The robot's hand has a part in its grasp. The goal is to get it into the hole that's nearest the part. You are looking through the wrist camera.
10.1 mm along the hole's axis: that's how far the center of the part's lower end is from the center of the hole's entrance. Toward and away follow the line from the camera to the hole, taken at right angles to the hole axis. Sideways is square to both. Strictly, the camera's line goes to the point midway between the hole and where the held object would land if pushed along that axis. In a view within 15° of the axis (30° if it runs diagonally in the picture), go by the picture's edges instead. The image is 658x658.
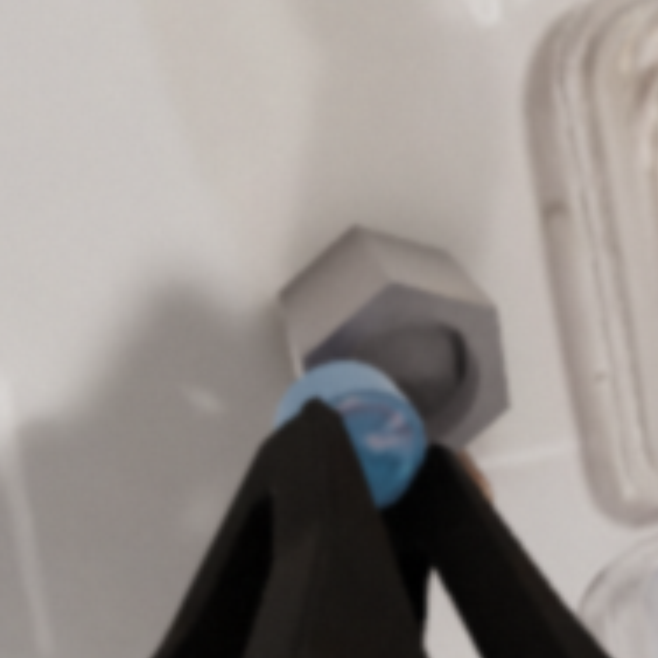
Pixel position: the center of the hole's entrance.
(410,385)
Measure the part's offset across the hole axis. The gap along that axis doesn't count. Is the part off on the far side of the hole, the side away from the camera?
No
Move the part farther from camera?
Yes
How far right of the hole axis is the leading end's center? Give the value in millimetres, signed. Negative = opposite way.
-12.1
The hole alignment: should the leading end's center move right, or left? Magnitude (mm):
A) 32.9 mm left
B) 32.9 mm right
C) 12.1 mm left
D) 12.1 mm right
D
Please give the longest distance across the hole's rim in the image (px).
147
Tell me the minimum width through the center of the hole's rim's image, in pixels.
126
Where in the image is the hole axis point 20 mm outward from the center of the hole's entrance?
(444,448)
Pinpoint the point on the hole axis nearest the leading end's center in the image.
(426,415)
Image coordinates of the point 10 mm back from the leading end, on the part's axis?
(356,451)
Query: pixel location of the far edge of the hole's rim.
(434,441)
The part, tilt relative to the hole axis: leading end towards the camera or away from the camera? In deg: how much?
0°
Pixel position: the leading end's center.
(337,420)
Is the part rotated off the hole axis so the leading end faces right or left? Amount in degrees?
5° left
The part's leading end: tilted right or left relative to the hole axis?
Left
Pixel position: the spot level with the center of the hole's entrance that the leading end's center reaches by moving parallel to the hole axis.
(326,389)
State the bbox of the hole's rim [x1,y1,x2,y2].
[337, 318, 480, 449]
